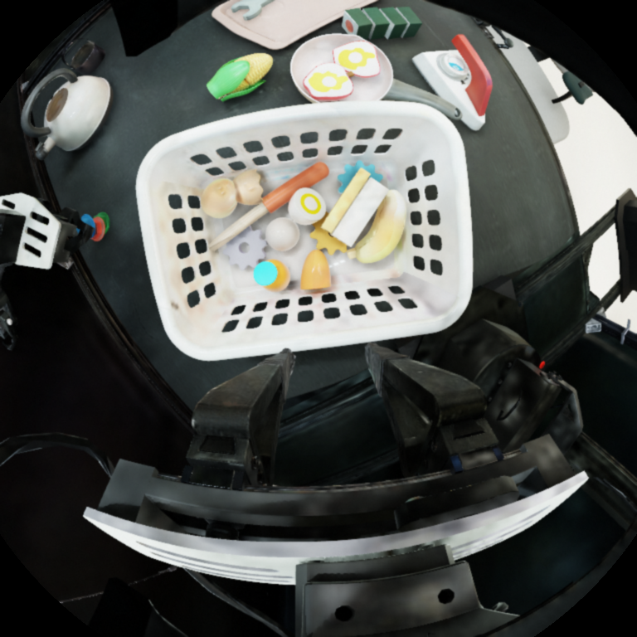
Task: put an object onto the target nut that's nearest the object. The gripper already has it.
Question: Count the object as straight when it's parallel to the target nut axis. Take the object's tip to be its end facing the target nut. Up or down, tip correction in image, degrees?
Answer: Down 16°
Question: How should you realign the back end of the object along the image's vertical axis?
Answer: Tilt it up
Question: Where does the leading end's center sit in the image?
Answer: (88, 226)
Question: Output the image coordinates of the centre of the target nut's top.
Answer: (91, 229)
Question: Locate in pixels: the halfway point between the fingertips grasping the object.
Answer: (84, 230)
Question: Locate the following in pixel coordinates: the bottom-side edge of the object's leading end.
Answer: (90, 238)
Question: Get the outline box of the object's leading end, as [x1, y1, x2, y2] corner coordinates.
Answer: [80, 213, 95, 238]
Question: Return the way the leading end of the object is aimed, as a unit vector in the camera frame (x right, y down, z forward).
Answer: [0.08, -0.57, 0.82]
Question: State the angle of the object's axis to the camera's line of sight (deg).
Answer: 54
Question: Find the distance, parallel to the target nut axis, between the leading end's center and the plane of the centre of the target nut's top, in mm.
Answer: 8.7 mm
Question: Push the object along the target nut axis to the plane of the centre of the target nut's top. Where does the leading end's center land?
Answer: (92, 225)
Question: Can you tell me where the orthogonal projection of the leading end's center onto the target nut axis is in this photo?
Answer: (87, 230)
